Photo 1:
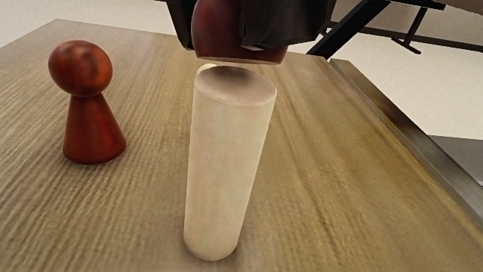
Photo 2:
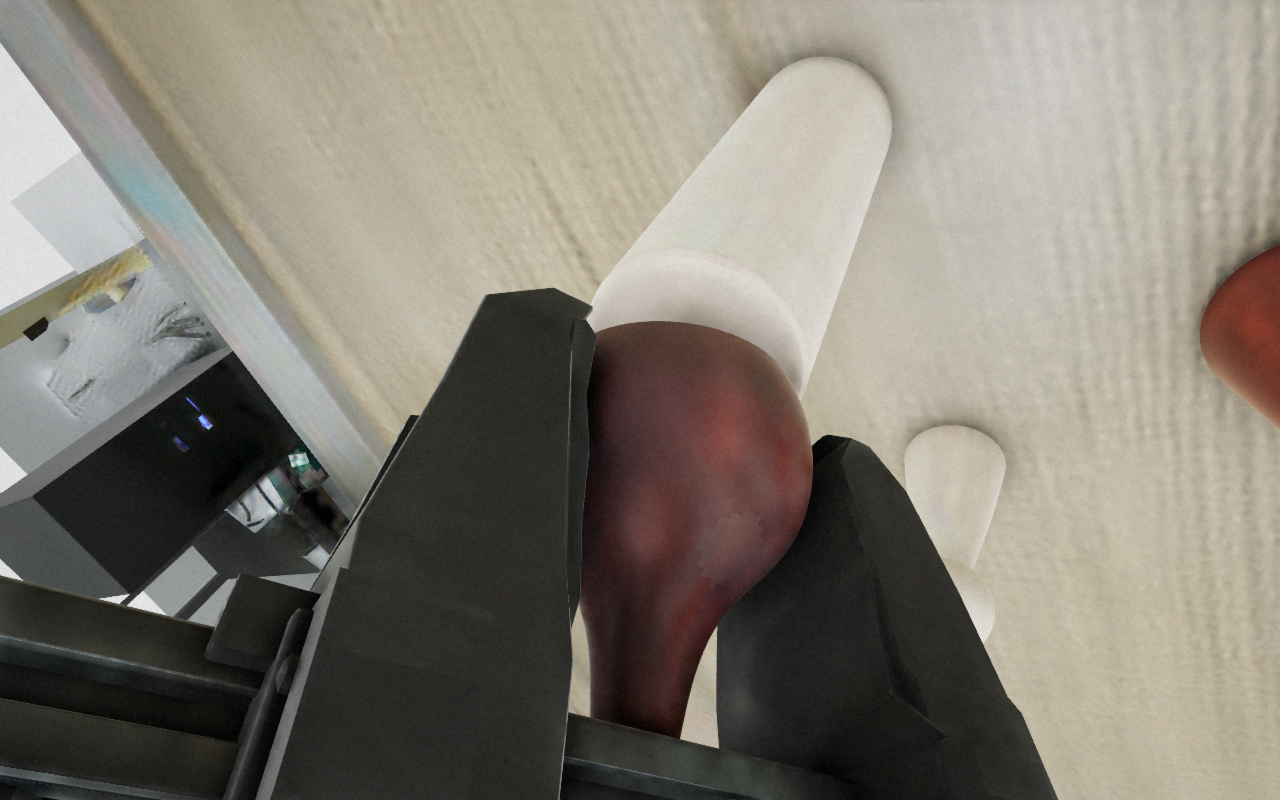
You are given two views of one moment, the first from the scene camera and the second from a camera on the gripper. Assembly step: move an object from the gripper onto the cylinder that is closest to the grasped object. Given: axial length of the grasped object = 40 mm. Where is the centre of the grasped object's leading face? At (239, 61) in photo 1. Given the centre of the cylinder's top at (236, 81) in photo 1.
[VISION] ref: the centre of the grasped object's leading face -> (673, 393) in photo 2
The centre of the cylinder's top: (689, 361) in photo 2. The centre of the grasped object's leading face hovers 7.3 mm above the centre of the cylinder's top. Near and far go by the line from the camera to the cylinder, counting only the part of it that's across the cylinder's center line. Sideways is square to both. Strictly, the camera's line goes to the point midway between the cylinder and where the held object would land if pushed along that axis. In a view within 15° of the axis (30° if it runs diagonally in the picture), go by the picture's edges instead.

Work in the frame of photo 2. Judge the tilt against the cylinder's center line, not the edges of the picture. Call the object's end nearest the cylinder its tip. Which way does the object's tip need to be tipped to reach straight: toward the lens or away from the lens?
Away from the lens, by 14°.

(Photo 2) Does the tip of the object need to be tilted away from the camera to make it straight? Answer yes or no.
yes

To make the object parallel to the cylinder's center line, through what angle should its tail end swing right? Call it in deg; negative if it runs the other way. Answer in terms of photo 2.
-19

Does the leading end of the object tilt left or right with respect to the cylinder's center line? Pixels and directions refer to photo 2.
Left

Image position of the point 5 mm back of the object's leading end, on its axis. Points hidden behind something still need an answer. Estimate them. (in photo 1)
(240, 45)

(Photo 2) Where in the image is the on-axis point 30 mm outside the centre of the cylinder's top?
(595, 528)

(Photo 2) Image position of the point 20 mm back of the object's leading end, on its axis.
(655, 553)

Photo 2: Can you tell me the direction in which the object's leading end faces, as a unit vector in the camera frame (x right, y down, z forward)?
[0.12, -0.84, 0.53]

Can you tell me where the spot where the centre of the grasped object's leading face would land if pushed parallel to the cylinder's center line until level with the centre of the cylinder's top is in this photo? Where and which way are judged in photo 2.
(692, 360)

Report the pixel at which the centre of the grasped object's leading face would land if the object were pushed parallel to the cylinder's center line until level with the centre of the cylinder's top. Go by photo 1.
(235, 81)
